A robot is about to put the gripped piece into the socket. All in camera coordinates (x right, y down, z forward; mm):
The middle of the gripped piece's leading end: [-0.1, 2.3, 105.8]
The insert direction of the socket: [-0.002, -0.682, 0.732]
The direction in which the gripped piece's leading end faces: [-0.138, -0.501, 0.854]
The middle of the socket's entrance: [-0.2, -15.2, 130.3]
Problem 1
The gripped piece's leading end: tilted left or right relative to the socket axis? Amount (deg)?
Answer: left, 8 degrees

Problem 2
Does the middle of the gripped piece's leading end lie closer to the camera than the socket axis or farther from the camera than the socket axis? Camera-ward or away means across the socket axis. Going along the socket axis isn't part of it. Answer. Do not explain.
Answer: closer

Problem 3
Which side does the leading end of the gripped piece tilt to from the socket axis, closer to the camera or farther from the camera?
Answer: farther
